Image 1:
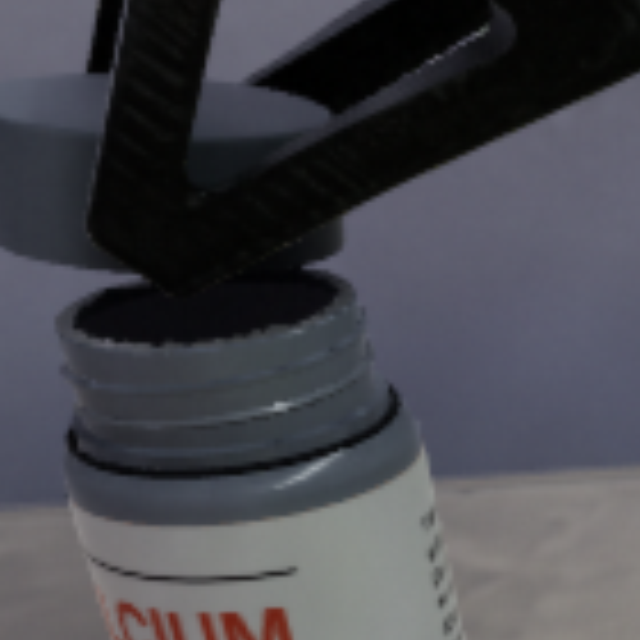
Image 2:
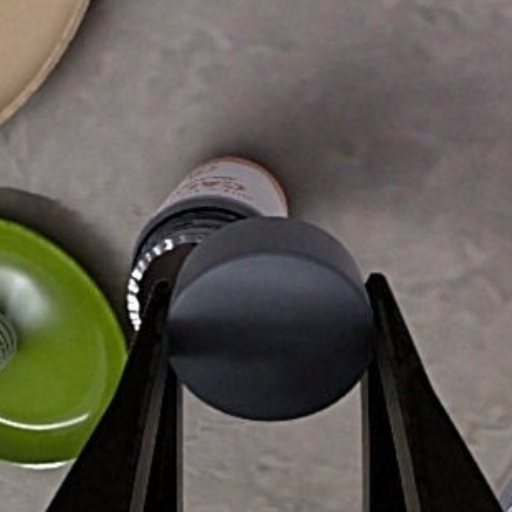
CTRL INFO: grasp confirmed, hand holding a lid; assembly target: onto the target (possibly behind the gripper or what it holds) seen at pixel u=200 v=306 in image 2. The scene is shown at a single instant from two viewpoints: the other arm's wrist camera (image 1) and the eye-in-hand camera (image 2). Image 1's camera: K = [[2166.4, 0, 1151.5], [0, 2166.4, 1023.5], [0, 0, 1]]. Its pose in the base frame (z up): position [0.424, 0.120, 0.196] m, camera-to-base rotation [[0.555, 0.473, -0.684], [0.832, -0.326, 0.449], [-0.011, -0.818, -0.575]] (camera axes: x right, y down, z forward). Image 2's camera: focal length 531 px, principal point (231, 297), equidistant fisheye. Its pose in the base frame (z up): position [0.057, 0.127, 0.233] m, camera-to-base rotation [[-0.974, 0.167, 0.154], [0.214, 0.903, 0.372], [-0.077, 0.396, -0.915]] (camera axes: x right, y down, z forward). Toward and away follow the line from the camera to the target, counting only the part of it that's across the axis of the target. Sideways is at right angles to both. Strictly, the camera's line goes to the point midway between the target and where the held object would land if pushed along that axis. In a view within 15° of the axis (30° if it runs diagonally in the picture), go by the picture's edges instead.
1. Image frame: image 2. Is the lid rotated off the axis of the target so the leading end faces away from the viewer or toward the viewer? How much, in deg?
Toward, 7.5°
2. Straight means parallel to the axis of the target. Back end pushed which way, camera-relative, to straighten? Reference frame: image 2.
Toward the camera.
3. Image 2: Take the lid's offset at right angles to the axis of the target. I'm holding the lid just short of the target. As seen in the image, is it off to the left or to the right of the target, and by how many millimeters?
To the right, 17.8 mm
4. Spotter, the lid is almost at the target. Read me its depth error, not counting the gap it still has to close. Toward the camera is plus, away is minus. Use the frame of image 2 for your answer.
+6.2 mm
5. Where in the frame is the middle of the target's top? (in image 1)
(207, 303)
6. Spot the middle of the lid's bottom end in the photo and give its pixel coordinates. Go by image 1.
(169, 234)
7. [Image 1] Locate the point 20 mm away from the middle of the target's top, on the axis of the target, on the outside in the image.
(169, 157)
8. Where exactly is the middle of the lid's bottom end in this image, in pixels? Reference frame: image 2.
(270, 305)
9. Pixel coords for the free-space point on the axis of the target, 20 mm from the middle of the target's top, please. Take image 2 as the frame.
(190, 341)
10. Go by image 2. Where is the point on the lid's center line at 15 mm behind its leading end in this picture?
(270, 339)
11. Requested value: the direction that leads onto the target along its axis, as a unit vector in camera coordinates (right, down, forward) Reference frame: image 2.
[0.08, -0.40, 0.92]
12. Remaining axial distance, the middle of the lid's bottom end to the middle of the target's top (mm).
5.4 mm
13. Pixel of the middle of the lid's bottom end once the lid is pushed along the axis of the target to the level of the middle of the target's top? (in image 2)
(270, 296)
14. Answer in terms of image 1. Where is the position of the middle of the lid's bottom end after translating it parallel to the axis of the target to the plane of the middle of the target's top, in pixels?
(179, 271)
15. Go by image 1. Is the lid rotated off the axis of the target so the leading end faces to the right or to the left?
Left
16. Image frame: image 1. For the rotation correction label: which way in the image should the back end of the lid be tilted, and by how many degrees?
Left, 7.8°
